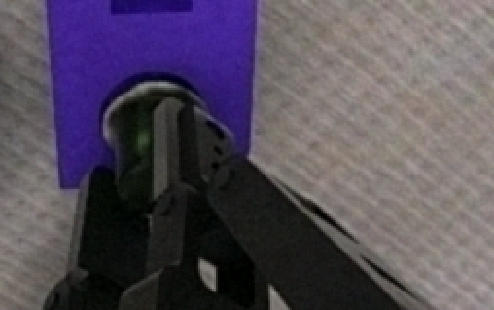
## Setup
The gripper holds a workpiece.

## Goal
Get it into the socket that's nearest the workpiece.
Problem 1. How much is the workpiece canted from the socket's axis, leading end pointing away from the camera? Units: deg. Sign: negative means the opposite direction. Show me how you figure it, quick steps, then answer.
If it were straight, the workpiece would be seen about 31° from end-on
It's seen about 41° from end-on
Its tail end leans 41 - 31 = 10° away from the camera, so its leading end points toward the camera
=> -10

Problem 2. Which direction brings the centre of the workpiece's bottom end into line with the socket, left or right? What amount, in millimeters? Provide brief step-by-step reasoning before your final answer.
Leading end at (156,124), socket at (152,120)
Gap along the axis ≈ 13.1 mm
Pushed straight in, it lands at (153,104)
Its miss has a component of 2.7 px right
Scale that way ≈ 2.95 px/mm
Offset = 2.7 / 2.95 = 0.9 mm
=> left, 0.9 mm

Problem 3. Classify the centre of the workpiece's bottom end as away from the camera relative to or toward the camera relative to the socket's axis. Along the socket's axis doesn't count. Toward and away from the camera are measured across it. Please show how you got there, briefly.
Leading end at (156,124), socket at (152,120)
Gap along the axis ≈ 13.1 mm
Pushed straight in, it lands at (153,104)
Its miss has a component of 15.5 px toward the camera
Scale that way ≈ 2.59 px/mm
Offset = 15.5 / 2.59 = 6.0 mm
=> toward

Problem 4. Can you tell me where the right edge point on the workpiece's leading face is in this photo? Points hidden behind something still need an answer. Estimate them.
(210,118)

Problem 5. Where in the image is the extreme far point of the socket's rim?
(160,165)
